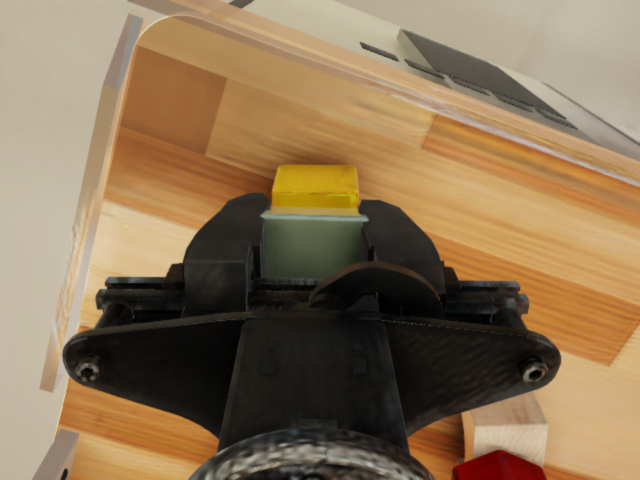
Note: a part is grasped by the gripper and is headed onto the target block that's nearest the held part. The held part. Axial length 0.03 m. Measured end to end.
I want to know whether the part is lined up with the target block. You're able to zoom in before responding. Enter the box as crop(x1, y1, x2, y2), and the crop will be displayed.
crop(240, 150, 450, 360)
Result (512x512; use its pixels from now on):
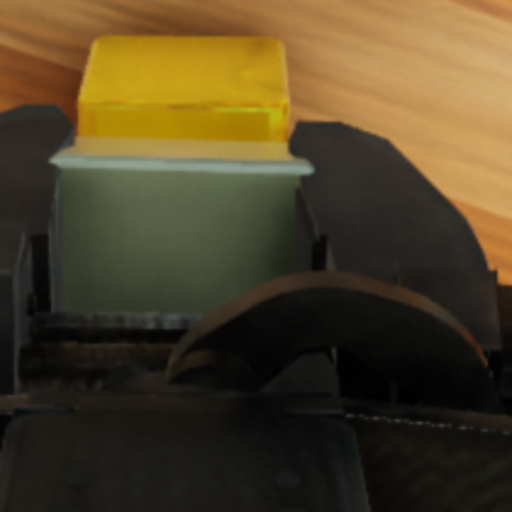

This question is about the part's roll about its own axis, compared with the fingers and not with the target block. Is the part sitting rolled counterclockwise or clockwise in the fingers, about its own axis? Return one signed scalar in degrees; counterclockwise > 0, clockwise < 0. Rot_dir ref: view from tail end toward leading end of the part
-1

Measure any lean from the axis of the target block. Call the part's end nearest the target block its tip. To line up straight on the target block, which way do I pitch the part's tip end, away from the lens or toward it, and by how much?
Toward the lens, 18°

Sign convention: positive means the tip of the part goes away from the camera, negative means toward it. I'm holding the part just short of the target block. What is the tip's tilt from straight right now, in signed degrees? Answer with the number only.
18

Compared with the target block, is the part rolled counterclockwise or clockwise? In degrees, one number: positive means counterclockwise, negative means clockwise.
-1
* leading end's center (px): (181, 251)
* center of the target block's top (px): (182, 202)
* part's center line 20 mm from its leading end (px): (177, 276)
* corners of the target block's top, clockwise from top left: (79, 101), (287, 104), (280, 297), (84, 294)
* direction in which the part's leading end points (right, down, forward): [0.01, -0.13, 0.99]
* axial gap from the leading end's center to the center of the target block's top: 14.8 mm
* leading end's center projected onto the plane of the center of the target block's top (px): (184, 203)
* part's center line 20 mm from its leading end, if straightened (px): (175, 327)
